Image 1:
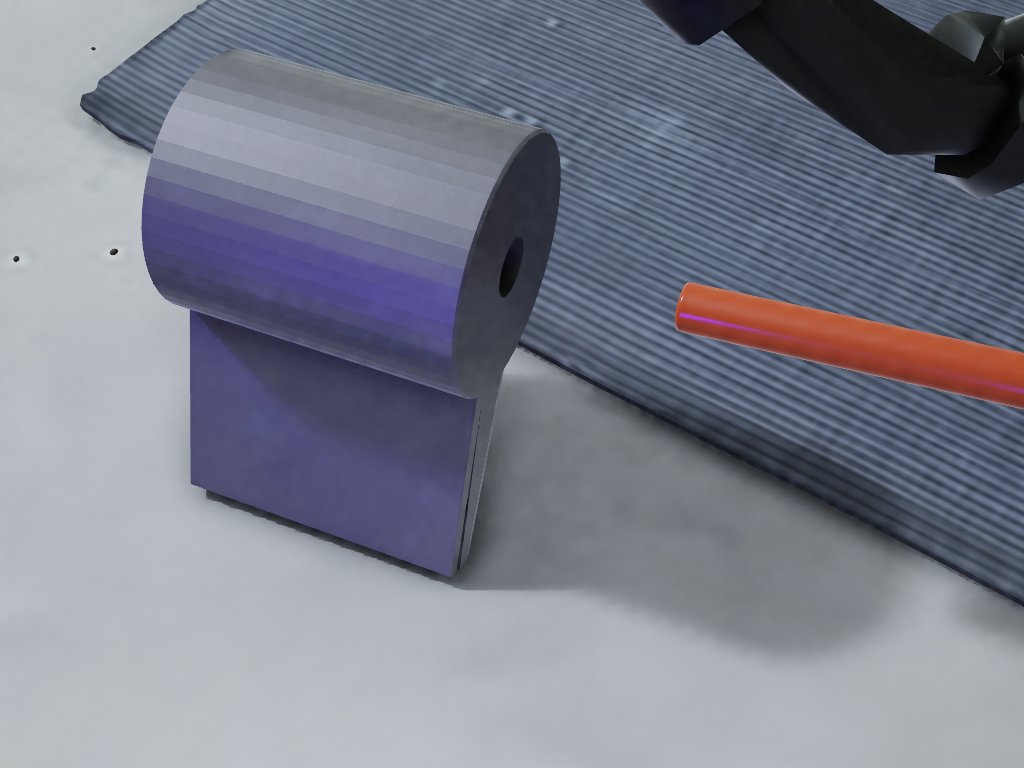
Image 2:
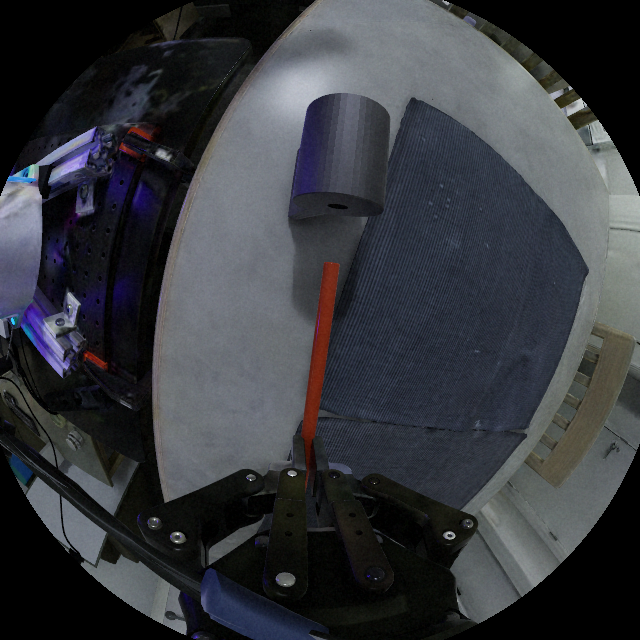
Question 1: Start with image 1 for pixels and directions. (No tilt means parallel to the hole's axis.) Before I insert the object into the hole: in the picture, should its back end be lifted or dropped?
Dropped
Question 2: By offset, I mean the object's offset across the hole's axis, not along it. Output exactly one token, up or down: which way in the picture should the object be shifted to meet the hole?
down
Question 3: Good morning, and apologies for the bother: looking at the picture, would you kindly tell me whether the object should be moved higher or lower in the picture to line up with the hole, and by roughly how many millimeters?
Lower, by 2 mm
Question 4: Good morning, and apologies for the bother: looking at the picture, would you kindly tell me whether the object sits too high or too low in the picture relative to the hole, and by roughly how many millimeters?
Too high, by 2 mm
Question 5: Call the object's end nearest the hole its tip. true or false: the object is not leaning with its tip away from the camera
false
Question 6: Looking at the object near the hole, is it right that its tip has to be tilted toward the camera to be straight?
Yes
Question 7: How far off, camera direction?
2 mm too close to the camera.
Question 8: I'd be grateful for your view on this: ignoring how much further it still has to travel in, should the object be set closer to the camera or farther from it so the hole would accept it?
farther
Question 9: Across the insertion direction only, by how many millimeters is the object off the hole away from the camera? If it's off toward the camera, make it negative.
-2 mm
